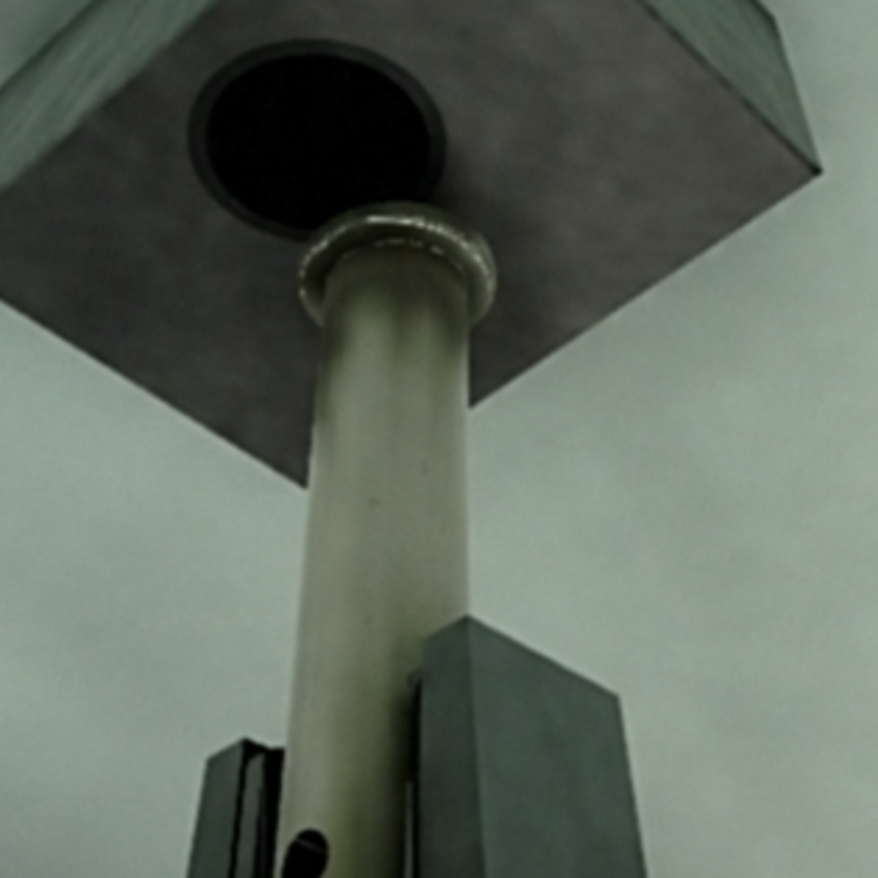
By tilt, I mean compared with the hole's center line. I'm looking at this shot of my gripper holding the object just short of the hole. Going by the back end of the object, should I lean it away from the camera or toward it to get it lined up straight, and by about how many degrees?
Toward the camera, 3°

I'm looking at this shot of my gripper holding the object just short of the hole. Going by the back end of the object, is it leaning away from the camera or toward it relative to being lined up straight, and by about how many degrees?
Away from the camera, 3°

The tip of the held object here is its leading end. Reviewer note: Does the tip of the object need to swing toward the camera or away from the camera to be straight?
The tip needs to swing 3° away from the camera.

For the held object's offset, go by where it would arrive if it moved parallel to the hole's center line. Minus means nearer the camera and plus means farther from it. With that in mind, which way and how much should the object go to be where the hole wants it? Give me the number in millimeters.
-8 mm

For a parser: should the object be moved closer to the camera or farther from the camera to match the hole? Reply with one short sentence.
It should be moved closer to the camera.

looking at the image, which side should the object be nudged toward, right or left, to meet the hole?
left
